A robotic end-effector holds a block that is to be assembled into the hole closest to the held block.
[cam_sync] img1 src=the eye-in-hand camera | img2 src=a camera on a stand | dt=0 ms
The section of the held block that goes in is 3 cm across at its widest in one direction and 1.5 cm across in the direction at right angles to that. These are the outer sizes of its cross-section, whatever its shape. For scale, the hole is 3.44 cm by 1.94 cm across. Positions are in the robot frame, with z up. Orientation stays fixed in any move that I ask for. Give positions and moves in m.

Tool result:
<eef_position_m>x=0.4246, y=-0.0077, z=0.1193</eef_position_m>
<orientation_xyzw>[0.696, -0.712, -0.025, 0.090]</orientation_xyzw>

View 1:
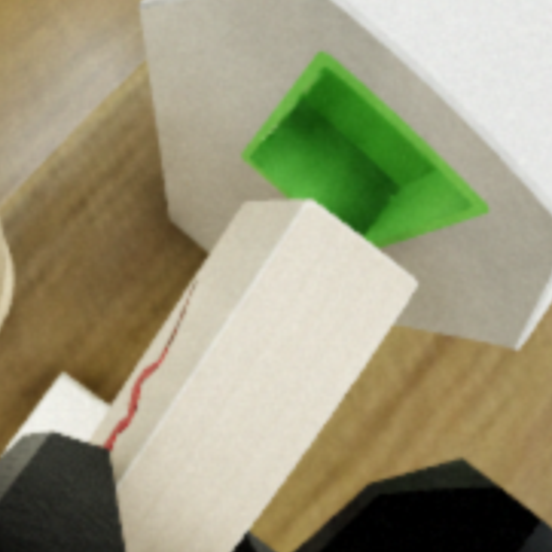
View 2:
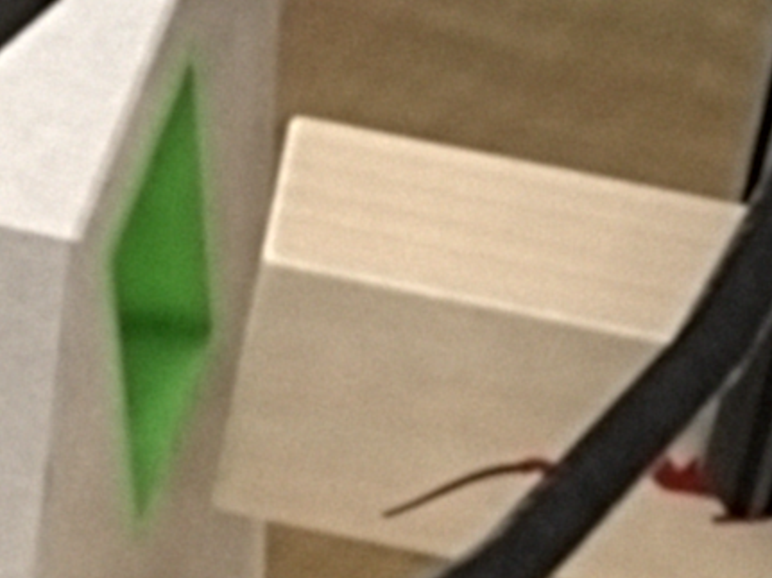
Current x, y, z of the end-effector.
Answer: x=0.4246, y=-0.0077, z=0.1193
